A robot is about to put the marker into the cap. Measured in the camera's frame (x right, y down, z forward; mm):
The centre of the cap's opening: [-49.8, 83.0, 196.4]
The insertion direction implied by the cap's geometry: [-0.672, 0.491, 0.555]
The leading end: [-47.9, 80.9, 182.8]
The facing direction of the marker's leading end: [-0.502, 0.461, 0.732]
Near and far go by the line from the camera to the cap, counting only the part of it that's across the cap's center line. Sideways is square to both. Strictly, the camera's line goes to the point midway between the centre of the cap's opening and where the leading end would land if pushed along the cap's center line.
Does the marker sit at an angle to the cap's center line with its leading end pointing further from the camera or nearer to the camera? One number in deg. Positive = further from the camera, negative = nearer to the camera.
14
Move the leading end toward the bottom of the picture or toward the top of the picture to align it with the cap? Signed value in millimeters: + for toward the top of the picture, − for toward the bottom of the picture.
2.6
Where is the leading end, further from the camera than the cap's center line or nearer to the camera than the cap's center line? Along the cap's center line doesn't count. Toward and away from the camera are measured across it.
Nearer
